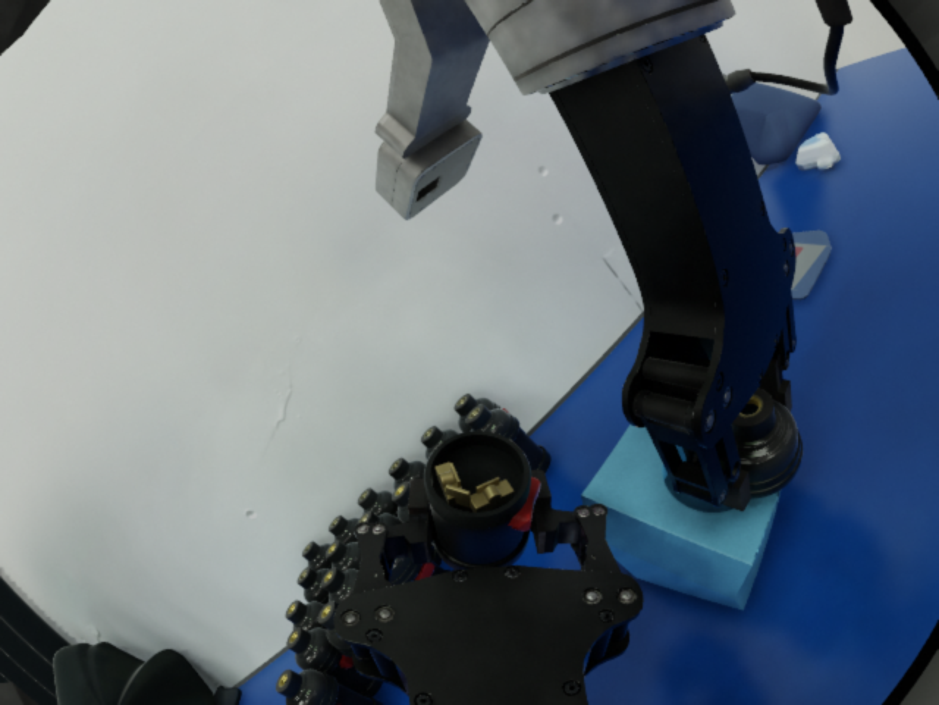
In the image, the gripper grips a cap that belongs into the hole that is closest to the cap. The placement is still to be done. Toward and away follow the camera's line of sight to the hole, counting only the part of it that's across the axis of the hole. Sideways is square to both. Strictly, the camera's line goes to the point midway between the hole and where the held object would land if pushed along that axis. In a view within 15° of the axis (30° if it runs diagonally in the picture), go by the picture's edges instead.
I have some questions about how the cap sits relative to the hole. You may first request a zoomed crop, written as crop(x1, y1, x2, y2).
crop(560, 310, 890, 640)
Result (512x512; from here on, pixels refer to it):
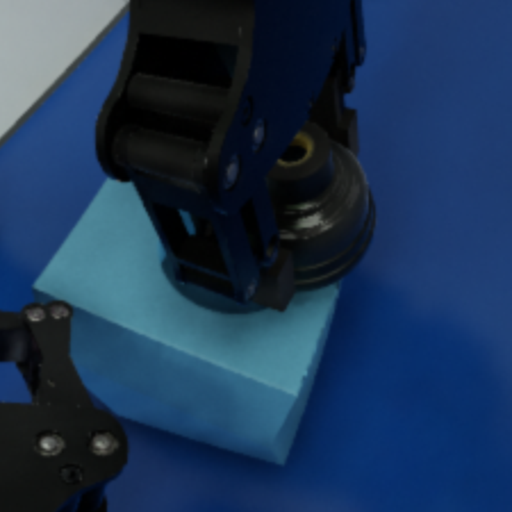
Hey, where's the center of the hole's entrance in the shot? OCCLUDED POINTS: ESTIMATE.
(235, 246)
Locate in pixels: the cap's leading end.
(302, 227)
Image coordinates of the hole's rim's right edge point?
(310, 262)
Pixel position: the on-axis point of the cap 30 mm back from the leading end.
(292, 151)
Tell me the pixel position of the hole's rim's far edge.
(250, 188)
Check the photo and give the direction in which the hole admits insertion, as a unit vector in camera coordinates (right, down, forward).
[0.28, 0.79, 0.55]
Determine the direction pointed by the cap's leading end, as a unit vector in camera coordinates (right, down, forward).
[0.51, 0.74, 0.44]
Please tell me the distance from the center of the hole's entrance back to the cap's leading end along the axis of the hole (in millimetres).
5.1 mm
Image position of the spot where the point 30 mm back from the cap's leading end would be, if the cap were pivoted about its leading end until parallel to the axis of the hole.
(322, 145)
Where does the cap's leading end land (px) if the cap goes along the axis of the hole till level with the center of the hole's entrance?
(298, 239)
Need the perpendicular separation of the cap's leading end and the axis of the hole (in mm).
18.6 mm
